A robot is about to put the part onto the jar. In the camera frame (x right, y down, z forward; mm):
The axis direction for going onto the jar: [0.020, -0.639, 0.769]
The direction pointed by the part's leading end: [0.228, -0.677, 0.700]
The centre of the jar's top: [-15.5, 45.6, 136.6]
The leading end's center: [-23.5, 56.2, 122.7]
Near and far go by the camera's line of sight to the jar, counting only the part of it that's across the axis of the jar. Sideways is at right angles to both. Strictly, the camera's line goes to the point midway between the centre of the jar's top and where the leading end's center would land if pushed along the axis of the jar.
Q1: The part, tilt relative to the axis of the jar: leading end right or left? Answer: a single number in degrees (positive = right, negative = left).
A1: 11

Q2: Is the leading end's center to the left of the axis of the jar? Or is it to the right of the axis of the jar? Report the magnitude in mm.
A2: 7.6 mm left

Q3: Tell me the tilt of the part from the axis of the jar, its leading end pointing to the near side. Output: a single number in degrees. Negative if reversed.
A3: 6
